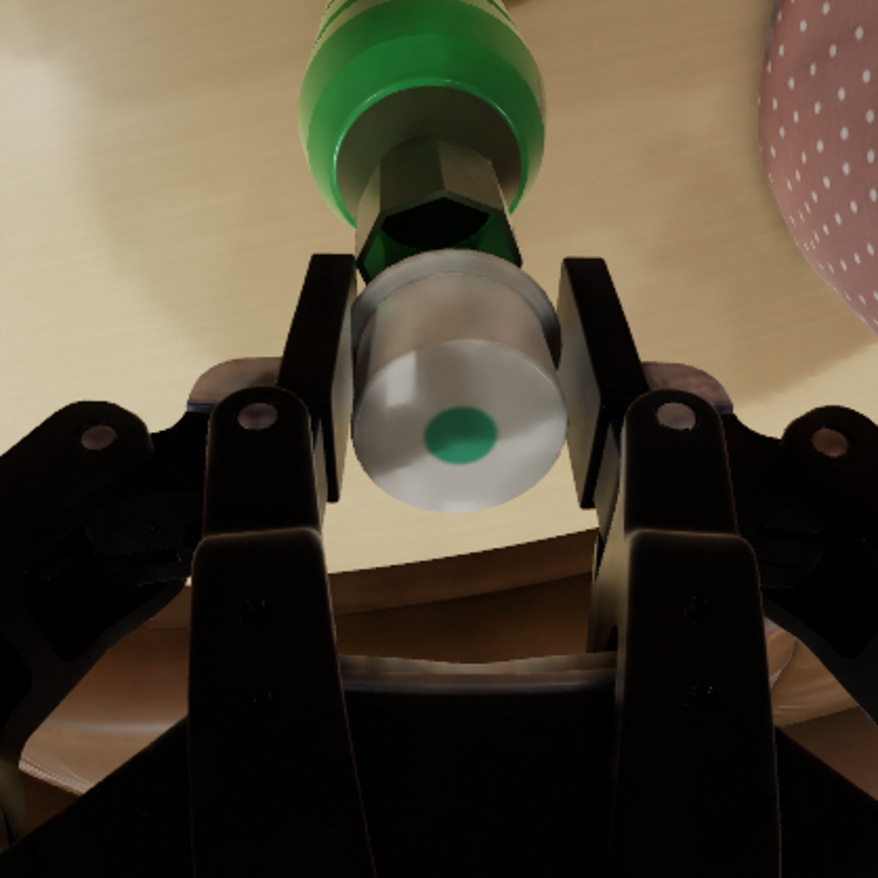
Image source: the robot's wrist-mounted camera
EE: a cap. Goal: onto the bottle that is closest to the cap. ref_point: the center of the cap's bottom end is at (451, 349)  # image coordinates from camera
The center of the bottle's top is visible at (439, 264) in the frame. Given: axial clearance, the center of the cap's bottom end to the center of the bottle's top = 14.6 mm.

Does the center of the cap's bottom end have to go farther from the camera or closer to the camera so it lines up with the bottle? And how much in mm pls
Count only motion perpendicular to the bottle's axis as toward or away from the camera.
closer, 7 mm
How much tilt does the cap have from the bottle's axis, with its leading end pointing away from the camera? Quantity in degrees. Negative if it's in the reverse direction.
10
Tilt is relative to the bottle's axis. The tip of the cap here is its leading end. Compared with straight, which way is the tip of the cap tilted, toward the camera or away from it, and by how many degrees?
Away from the camera, 10°
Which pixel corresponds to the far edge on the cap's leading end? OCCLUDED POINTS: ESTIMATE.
(461, 436)
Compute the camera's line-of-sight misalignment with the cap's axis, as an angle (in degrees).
31°
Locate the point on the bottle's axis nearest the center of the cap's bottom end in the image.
(445, 316)
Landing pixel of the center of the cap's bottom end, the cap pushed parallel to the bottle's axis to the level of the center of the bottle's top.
(444, 295)
